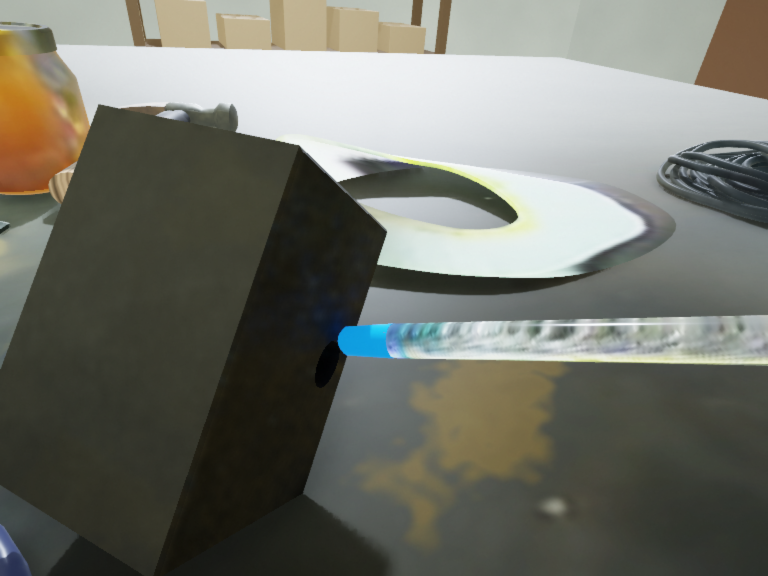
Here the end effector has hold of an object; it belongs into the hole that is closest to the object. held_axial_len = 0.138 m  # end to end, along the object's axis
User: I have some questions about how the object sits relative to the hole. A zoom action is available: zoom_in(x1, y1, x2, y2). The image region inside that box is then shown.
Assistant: zoom_in(290, 280, 450, 440)
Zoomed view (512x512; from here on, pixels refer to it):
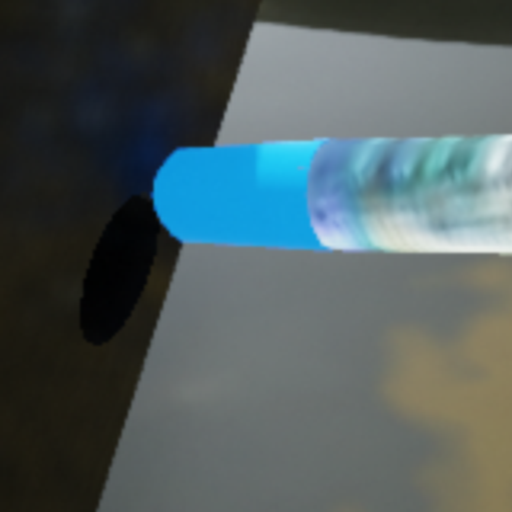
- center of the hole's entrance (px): [120, 269]
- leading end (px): [170, 194]
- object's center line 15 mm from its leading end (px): [333, 194]
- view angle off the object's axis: 55°
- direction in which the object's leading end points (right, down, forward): [-0.87, 0.06, 0.50]
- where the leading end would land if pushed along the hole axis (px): [146, 186]
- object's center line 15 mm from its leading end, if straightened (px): [340, 254]
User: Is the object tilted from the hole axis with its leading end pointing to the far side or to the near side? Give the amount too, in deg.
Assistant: 16° to the far side
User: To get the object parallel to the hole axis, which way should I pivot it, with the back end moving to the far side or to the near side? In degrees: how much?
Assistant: 16° to the far side
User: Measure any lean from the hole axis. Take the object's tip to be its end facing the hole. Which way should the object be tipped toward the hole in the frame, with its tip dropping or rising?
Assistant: rising
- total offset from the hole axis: 7.0 mm
